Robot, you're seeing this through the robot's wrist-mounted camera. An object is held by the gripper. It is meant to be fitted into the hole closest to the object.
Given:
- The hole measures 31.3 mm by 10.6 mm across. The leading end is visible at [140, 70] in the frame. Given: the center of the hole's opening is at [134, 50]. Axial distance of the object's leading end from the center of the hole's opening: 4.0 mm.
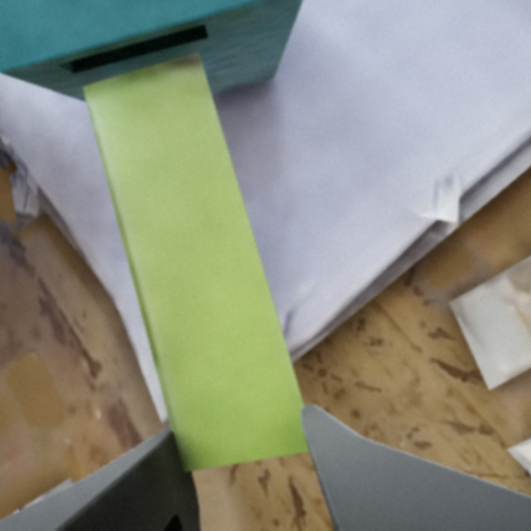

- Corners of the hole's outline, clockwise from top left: [56, 65], [204, 24], [208, 37], [74, 73]
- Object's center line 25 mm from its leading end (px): [173, 186]
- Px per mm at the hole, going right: 4.7
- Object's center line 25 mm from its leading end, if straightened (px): [167, 189]
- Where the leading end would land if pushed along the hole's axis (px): [137, 52]
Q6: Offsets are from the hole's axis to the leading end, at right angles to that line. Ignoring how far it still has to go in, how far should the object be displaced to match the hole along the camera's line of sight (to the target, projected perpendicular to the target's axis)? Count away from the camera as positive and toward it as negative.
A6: -2 mm
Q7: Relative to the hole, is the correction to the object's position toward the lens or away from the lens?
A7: Toward the lens
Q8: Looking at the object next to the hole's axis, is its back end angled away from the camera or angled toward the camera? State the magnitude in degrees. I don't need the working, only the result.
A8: 7° away
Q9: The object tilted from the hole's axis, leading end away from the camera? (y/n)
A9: No
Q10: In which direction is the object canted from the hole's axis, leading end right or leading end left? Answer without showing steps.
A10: Left
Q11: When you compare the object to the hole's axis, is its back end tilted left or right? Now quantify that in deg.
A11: 3° right
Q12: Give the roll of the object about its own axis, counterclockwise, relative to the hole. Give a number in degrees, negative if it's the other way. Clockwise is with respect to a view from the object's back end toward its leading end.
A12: -2
